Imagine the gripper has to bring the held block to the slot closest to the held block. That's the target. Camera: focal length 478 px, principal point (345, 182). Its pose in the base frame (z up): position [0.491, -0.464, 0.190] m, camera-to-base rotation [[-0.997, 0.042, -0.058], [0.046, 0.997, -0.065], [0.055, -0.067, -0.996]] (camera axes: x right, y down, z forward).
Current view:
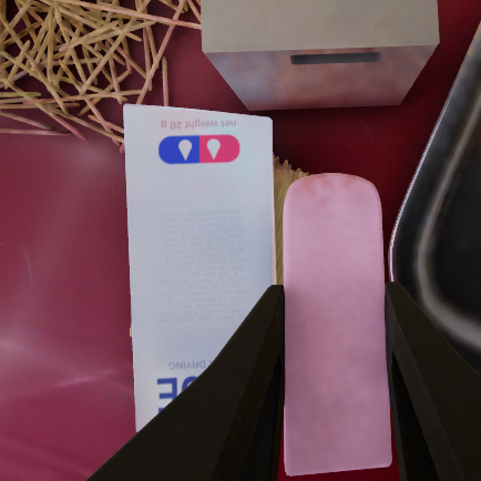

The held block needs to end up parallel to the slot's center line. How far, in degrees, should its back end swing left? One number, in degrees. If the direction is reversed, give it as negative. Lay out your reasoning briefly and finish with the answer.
Leading end at (331, 174)
50 mm back along its center line: (336, 389)
If it were straight, that would be at (340, 382)
The difference has a component of 4.1 px left
At about 4.28 px/mm, that's 4.1 / 4.28 = 1.0 mm
Its back end leans asin(1.0 / 50) = 1° that way, so its leading end points right
Final answer: -1

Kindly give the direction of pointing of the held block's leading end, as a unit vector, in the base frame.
[-0.02, -0.99, -0.11]

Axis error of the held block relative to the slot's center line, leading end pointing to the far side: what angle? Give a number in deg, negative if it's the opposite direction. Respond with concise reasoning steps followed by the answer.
Leading end at (331, 174)
50 mm back along its center line: (336, 389)
If it were straight, that would be at (340, 382)
The difference has a component of 8.6 px to the near side
At about 1.53 px/mm, that's 8.6 / 1.53 = 5.6 mm
Its back end leans asin(5.6 / 50) = 6° that way, so its leading end points to the far side
Final answer: 6

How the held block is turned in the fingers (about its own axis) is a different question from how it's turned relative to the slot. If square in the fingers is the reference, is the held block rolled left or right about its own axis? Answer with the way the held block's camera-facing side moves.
right

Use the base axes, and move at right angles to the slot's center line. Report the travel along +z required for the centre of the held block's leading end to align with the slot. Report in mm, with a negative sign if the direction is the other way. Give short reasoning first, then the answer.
Move right ≈ 2.6 mm, along [-1.00, 0.00, 0.04]
Move to the far side ≈ 11.4 mm, along [-0.04, 0.00, -1.00]
z: 2.6 × 0.04 + 11.4 × -1.0 = -11.3 mm
Final answer: -11.3

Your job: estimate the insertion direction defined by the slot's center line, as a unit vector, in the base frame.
[0.00, -1.00, 0.00]

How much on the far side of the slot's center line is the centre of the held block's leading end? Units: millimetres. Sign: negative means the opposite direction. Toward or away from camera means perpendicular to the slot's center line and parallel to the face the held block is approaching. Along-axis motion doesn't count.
-11.4

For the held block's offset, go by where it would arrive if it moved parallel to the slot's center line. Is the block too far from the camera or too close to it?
Too close to the camera, by 11.4 mm.

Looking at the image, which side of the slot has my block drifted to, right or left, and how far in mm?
Left, 2.6 mm

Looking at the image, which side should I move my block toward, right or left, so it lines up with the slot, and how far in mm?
Right, 2.6 mm

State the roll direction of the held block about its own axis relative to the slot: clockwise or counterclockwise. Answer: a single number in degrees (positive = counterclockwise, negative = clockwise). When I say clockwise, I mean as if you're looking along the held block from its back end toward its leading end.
-7

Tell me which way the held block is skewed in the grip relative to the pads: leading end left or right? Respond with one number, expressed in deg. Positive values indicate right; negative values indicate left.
0

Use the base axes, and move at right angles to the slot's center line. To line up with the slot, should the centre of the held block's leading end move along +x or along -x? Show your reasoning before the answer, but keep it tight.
Move right ≈ 2.6 mm, along [-1.00, 0.00, 0.04]
Move to the far side ≈ 11.4 mm, along [-0.04, 0.00, -1.00]
x: 2.6 × -1.0 + 11.4 × -0.04 = -3.1 mm
Final answer: -x
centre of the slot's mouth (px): (336, 58)
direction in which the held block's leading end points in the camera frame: [-0.03, -0.98, 0.18]
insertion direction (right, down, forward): [-0.05, -1.00, 0.06]
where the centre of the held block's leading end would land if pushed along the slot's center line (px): (325, 44)
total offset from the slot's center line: 11.7 mm
